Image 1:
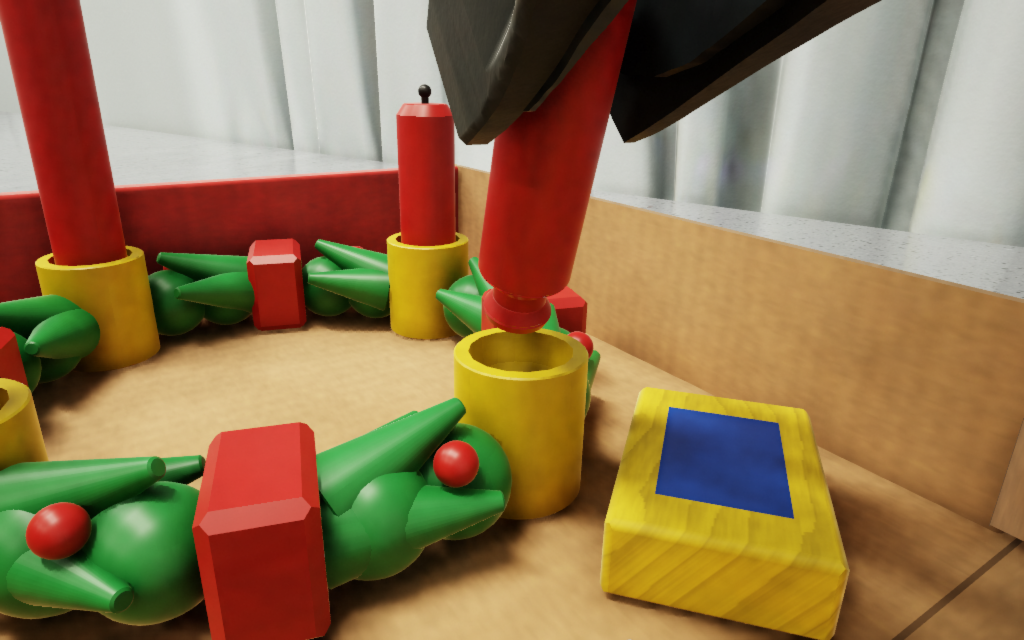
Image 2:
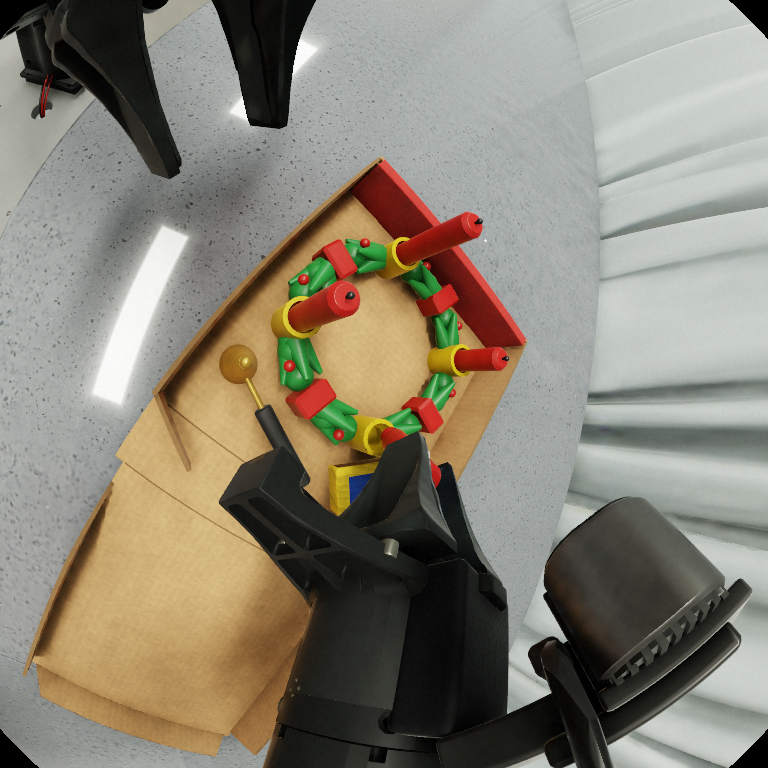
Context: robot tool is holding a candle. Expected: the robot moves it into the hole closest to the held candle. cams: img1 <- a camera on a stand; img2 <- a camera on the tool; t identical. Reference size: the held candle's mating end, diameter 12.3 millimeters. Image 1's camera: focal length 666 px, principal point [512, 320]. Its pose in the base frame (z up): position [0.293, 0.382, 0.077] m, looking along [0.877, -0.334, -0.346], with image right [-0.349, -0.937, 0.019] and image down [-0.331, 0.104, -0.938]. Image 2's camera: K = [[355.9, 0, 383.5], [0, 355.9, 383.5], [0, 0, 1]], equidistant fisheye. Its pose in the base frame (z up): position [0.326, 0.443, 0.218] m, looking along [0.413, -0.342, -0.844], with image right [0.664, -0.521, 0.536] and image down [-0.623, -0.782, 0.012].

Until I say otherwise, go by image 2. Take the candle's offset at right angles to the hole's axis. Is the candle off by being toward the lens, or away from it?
Away from the lens, 2.5 mm.

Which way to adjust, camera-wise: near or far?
Near.

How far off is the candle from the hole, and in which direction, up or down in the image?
3.0 mm up

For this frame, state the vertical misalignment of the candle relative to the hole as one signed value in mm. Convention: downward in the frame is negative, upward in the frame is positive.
+3.0 mm

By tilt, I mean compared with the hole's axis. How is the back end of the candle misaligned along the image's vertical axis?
Tilted down

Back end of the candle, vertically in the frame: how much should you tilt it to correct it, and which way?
16°, up

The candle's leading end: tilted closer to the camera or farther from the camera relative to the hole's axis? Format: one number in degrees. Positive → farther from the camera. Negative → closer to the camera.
11
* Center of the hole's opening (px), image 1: [521, 349]
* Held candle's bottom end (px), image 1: [516, 314]
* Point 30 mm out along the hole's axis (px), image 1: [525, 179]
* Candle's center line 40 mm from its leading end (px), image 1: [556, 98]
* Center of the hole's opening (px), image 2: [380, 438]
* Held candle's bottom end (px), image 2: [389, 435]
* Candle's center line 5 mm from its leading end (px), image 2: [392, 438]
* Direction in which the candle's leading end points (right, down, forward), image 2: [-0.28, -0.23, 0.93]
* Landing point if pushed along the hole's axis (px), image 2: [384, 434]
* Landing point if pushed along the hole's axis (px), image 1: [515, 341]
